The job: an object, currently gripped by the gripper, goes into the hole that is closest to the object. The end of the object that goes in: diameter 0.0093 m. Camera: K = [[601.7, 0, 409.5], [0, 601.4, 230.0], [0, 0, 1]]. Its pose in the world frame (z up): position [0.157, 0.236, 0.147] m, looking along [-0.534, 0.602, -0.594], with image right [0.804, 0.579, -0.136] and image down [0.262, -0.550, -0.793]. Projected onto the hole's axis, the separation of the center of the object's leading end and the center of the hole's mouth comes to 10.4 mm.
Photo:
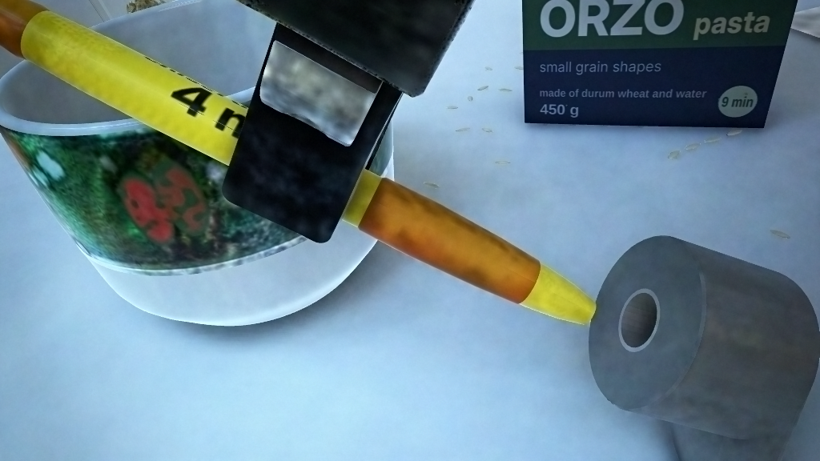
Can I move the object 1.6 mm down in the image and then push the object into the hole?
No. That move goes the wrong way. Tilt the object's tail end 10 degrees down in the image and 7 degrees closer to the camera, pivoting on its leading end. Shift the object 1.6 mm up in the image. Then guide it straight in.

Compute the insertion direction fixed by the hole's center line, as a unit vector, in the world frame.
[0.72, 0.51, -0.48]

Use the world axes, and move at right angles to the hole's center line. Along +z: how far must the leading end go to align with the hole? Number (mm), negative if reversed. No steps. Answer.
1.5

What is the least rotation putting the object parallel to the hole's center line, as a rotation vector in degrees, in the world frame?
[7, 0, 10]

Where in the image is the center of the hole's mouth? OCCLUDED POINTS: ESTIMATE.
(638, 319)

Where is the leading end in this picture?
(590, 314)

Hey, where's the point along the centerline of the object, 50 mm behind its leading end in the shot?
(372, 204)

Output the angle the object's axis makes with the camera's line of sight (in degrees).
67 degrees

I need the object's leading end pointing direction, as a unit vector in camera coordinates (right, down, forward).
[0.89, 0.45, 0.08]

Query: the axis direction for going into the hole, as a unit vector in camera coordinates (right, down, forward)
[0.94, 0.29, 0.21]

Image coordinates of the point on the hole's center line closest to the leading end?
(594, 306)
